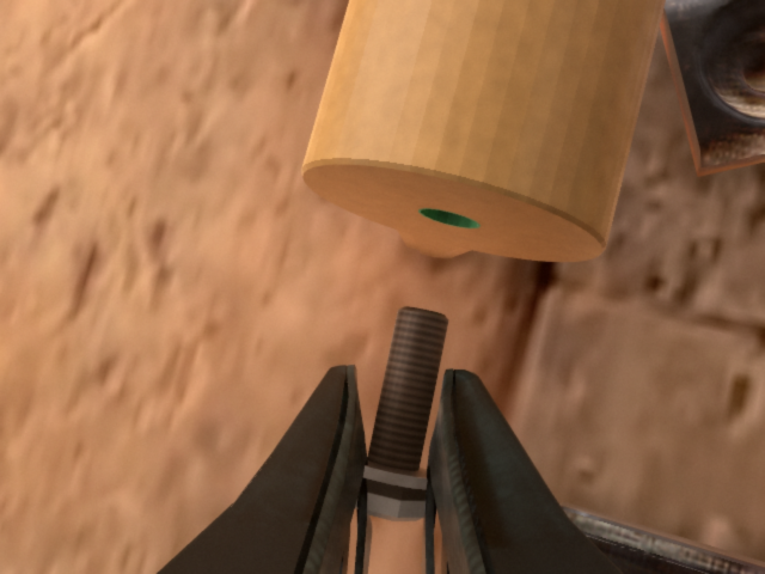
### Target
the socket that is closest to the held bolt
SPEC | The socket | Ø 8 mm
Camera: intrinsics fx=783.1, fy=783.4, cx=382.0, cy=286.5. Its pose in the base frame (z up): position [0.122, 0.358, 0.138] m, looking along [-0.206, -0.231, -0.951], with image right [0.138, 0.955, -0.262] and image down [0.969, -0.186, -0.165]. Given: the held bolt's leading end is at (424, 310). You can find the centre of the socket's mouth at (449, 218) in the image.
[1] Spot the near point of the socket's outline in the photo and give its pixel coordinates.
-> (450, 212)
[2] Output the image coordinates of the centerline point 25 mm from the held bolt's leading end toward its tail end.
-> (385, 501)
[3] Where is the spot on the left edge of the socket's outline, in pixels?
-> (420, 211)
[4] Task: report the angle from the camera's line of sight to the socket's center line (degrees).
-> 78.5°
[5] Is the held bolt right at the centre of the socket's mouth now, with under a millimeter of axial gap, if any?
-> No
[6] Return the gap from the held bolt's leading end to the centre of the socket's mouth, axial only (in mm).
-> 13.1 mm
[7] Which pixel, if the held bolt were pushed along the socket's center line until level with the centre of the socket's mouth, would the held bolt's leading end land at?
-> (449, 215)
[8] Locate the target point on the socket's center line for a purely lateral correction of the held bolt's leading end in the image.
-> (424, 312)
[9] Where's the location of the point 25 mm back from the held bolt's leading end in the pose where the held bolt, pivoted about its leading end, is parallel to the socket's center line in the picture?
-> (374, 498)
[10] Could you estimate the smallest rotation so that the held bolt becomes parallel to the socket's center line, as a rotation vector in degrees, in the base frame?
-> [0, -1, -3]
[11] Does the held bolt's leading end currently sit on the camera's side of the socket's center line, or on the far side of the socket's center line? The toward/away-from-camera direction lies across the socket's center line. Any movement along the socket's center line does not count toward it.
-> Camera's side
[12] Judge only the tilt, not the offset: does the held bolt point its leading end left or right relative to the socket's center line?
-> Left
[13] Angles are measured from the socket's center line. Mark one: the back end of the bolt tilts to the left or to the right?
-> right
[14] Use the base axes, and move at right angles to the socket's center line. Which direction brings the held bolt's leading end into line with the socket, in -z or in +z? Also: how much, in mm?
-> -z, 1.9 mm
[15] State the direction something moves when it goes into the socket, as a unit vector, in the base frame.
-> [-0.92, 0.40, 0.00]
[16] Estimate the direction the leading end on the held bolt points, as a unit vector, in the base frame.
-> [-0.94, 0.35, 0.02]
